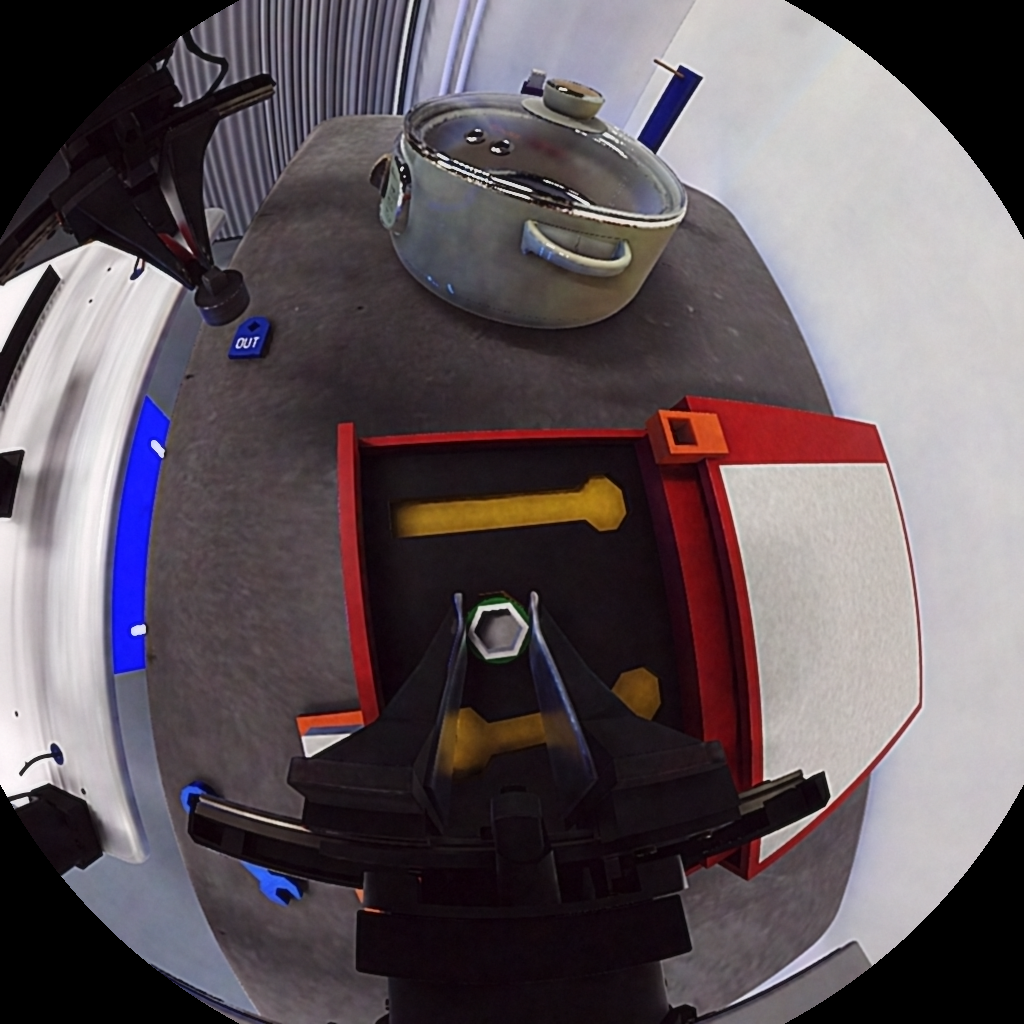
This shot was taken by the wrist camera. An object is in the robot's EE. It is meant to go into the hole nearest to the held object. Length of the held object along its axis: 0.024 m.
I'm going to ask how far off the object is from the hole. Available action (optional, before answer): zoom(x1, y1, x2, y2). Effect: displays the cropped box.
zoom(440, 570, 550, 680)
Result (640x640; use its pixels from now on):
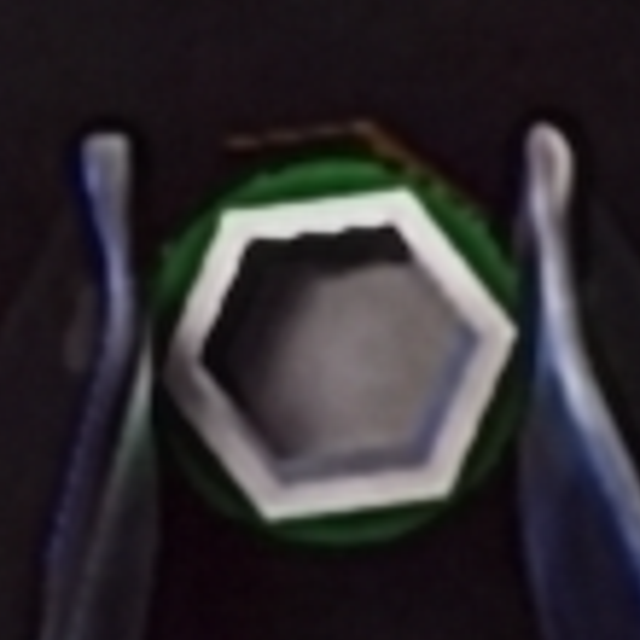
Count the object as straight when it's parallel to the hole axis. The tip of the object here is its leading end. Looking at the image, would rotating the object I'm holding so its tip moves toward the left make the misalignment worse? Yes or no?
No
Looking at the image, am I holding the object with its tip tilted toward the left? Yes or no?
No
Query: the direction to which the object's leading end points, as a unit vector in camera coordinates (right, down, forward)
[-0.08, 0.17, 0.98]
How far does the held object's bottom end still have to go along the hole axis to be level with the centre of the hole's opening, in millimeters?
Can't tell exactly from nearly end-on: roughly 0 to 11 mm. A side view would settle it.
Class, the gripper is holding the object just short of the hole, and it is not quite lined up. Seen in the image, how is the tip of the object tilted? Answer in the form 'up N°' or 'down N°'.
up 5.3°
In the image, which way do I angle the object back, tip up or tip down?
Tip down
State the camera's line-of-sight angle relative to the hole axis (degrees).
11.9°
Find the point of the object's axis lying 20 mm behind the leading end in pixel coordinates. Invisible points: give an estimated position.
[333, 347]
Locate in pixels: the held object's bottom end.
[320, 311]
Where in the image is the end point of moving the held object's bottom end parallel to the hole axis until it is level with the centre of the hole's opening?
[303, 310]
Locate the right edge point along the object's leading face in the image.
[487, 314]
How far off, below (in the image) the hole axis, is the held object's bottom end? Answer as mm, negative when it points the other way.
+0.2
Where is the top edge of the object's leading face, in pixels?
[321, 145]
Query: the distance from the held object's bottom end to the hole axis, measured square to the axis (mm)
1.6 mm
